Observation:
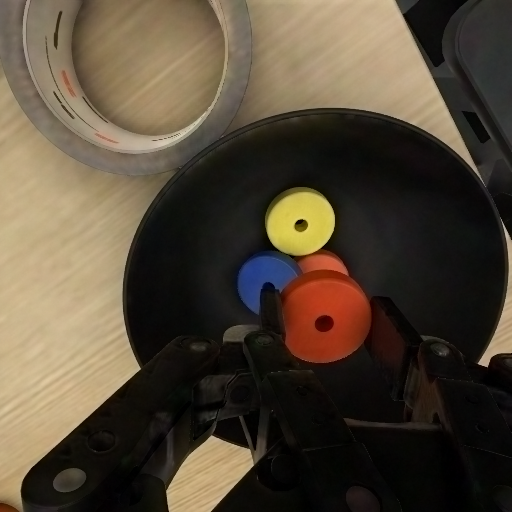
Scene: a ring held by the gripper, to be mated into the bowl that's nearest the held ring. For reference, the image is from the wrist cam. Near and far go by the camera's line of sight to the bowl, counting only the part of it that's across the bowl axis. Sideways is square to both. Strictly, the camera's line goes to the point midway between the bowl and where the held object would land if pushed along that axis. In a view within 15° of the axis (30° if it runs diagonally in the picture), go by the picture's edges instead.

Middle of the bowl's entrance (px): (320,311)
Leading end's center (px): (319,310)
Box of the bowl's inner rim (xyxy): [127, 114, 504, 451]
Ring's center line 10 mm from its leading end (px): (324,322)
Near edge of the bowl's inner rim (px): (246,131)
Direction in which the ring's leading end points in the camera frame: [-0.03, -0.36, 0.93]
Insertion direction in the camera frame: [-0.07, -0.39, 0.92]
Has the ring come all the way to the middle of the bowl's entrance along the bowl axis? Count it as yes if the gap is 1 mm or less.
No
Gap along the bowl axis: 15 mm
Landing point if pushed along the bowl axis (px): (312,293)
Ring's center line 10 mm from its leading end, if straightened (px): (325,323)
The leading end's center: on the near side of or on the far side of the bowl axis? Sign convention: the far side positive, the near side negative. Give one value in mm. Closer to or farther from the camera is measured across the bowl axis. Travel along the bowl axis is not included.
-10
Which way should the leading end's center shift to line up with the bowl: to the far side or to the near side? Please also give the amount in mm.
Far side, 10 mm
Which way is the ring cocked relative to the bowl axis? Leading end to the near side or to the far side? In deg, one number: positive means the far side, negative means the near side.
3
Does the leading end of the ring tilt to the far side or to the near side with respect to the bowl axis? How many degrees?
Far side, 3°
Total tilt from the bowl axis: 3°
